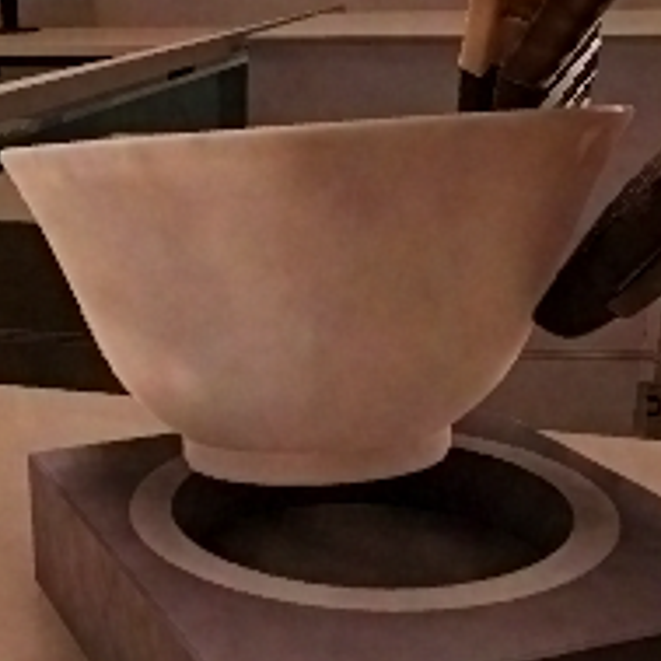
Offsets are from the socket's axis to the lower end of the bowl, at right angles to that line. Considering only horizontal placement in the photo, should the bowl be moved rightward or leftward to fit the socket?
It should be moved rightward.

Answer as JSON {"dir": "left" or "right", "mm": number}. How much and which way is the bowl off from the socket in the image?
{"dir": "left", "mm": 11.5}

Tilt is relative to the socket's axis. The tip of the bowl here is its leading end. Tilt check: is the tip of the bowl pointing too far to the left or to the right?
right

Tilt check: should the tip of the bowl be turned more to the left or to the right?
left

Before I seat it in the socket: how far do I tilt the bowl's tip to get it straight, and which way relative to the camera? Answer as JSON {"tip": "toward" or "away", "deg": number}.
{"tip": "away", "deg": 8}

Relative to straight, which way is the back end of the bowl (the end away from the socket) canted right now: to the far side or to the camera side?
Far side

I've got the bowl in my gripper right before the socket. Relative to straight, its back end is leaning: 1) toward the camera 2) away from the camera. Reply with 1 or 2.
2

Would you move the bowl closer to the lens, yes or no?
Yes

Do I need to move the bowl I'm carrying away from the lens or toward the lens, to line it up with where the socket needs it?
I need to move it toward the lens.

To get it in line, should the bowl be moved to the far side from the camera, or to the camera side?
To the camera side, 11.6 mm.
